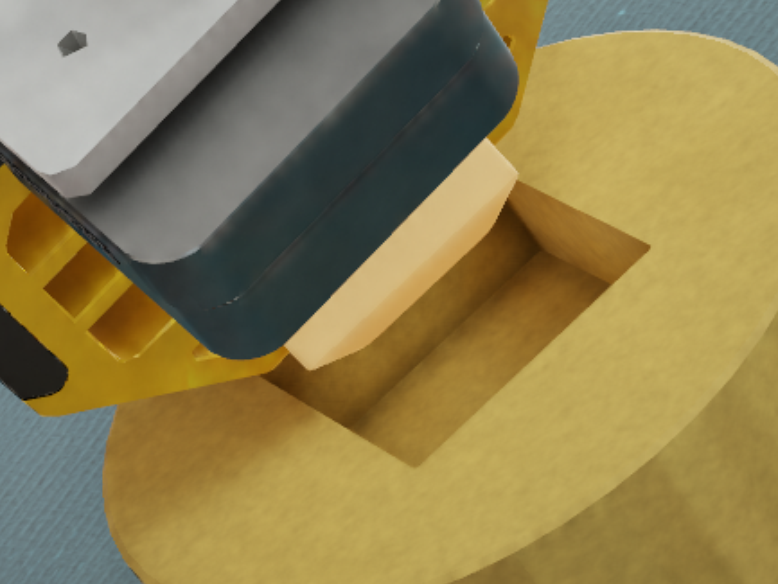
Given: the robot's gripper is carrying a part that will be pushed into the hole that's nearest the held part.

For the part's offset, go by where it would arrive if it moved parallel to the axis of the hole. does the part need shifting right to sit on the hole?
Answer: yes
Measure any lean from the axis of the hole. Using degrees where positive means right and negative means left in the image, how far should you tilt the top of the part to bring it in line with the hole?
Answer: 7°
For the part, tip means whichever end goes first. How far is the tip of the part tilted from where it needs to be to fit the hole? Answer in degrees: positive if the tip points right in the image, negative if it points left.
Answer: +7°
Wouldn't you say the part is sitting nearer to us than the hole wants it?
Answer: No
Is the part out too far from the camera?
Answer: Yes
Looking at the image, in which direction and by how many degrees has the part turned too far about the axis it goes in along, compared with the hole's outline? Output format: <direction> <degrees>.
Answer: clockwise 11
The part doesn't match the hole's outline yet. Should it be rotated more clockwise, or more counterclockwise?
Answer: It should be rotated more counterclockwise.
